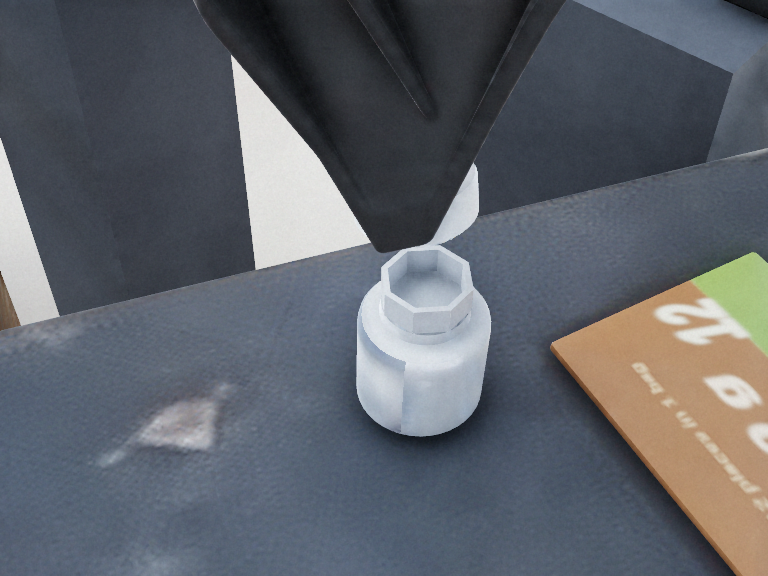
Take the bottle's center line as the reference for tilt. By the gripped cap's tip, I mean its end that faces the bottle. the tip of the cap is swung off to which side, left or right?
right
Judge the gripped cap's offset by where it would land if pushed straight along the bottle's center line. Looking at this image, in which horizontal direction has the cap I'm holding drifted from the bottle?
To the left.
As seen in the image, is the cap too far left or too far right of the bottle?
Too far left
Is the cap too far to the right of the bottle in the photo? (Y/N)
N
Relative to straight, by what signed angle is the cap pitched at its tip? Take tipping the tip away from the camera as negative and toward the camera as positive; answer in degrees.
+9.7°
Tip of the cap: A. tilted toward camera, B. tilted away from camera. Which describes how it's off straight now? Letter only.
A
